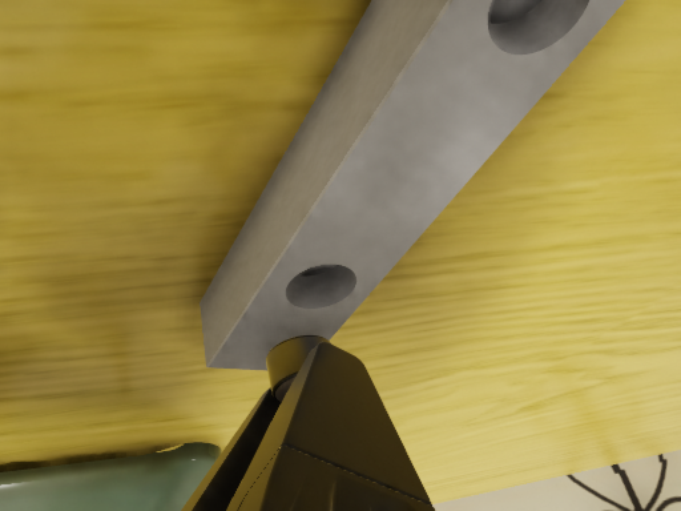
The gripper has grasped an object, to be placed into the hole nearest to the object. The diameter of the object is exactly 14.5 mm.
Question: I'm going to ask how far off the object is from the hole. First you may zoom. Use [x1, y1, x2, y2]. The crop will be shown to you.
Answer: [170, 220, 410, 460]
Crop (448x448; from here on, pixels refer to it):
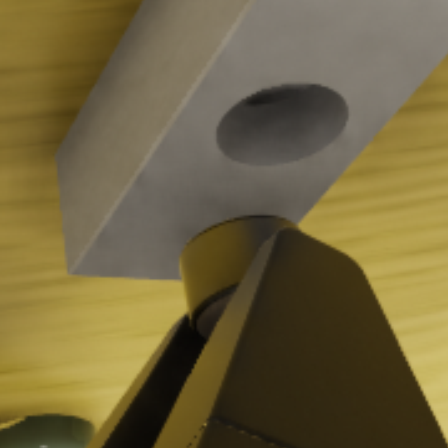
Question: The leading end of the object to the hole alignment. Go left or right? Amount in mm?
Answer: Right, 7.8 mm
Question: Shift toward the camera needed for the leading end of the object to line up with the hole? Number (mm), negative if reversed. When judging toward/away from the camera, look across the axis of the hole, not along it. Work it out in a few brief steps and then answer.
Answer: Leading end at (241, 247), hole at (282, 126)
Gap along the axis ≈ 8.1 mm
Pushed straight in, it lands at (228, 189)
Its miss has a component of 48.1 px away from the camera
Scale that way ≈ 4.73 px/mm
Offset = 48.1 / 4.73 = 10.2 mm
Answer: 10.2
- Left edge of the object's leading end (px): (179, 263)
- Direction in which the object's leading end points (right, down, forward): [-0.24, -0.76, 0.61]
